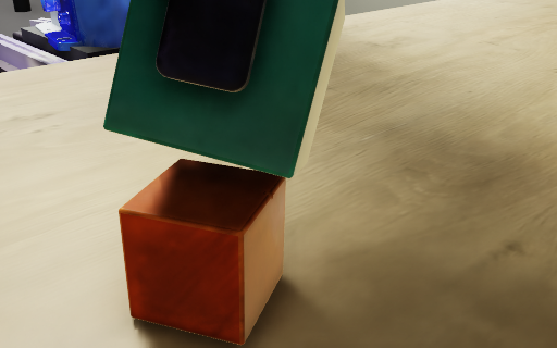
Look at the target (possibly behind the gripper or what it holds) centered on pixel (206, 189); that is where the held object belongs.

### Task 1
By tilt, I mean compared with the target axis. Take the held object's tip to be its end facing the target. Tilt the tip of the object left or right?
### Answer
Right
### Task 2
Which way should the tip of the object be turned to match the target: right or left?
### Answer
Right
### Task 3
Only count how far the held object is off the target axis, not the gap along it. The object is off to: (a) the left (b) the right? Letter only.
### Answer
b
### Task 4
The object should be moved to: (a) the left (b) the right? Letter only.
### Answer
a
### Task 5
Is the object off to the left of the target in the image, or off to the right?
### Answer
It's off to the right.
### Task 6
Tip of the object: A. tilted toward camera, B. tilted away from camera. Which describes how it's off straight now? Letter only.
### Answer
A
